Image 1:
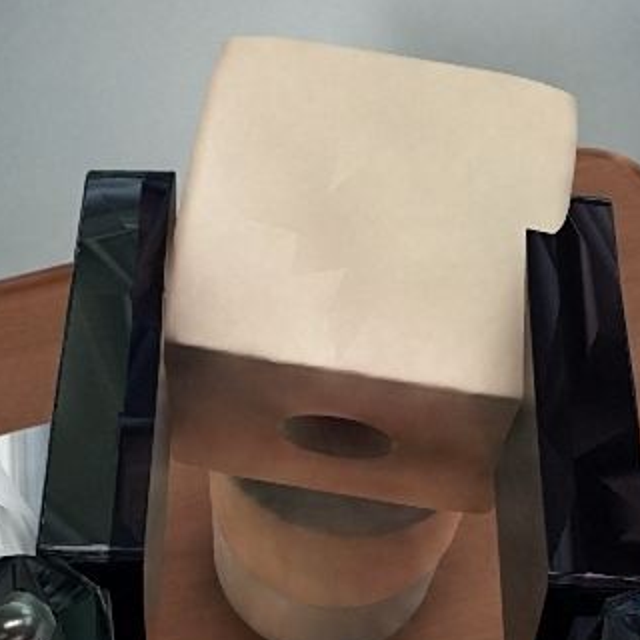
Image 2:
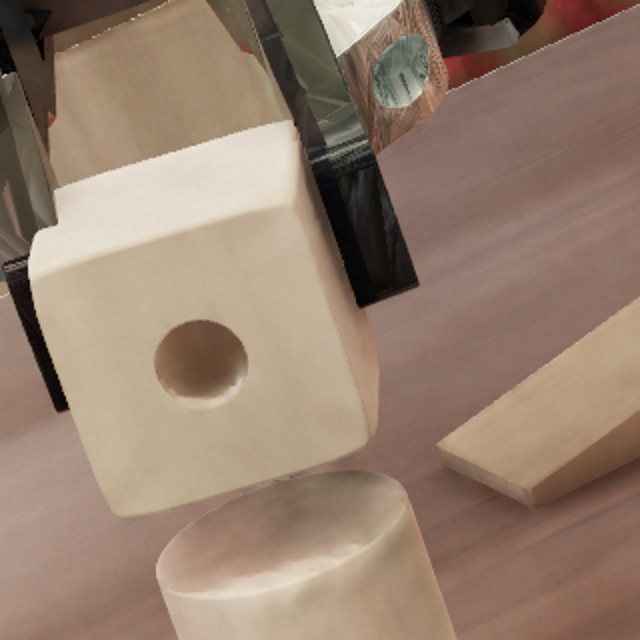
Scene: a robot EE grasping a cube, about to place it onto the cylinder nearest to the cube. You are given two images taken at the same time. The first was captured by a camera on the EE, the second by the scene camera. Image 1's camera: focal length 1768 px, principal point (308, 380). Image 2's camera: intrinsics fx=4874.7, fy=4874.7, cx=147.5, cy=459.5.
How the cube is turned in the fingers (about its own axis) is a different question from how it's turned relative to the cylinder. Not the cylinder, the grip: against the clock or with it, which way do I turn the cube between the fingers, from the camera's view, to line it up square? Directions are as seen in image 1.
against

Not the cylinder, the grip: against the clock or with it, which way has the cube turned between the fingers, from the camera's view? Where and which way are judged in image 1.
with
